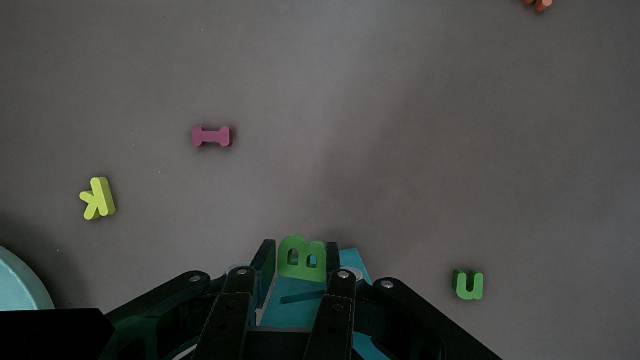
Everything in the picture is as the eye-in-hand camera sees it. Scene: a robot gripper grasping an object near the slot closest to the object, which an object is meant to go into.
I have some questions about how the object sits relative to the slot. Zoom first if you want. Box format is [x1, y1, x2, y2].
[210, 210, 340, 340]
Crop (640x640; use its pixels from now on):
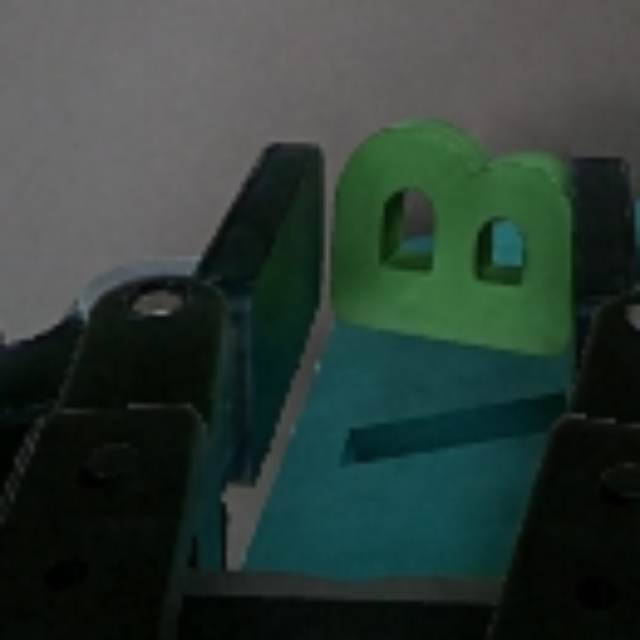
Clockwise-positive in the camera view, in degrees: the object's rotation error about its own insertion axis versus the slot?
13°
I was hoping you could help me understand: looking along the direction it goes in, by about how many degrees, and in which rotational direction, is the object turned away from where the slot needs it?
13° clockwise
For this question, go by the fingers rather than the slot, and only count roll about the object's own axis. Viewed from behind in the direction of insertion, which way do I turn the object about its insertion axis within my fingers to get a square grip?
Anticlockwise
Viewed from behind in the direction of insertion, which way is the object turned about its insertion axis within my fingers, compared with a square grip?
Clockwise
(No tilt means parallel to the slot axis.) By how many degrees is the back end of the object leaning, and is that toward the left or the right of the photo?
15°, toward the right.
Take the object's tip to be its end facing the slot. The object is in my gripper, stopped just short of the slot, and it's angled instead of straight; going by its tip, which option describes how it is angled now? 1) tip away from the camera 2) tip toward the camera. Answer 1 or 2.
2
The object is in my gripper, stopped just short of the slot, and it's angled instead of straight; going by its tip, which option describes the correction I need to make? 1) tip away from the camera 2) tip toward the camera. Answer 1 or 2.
1
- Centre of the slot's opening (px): (468, 426)
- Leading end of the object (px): (455, 330)
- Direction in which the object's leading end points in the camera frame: [-0.07, 1.00, -0.03]
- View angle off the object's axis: 71°
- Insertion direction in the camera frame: [0.18, 0.98, 0.06]
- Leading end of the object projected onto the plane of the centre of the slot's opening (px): (474, 431)
